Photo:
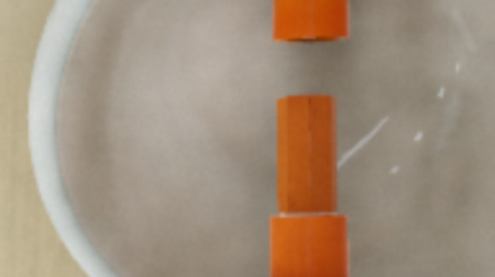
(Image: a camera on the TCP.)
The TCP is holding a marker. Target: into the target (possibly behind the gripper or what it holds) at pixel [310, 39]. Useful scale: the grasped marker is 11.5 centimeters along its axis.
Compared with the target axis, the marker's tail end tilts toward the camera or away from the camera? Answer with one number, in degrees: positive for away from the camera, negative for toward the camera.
-8
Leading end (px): (306, 98)
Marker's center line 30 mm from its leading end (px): (308, 228)
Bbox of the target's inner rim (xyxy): [278, 37, 343, 42]
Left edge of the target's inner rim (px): (278, 41)
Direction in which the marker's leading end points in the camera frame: [-0.02, -1.00, -0.01]
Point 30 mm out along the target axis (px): (310, 167)
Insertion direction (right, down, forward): [-0.03, -0.99, -0.15]
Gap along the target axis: 13.5 mm
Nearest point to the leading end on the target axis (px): (310, 98)
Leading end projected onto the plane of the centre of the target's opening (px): (306, 38)
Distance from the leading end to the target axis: 4.9 mm
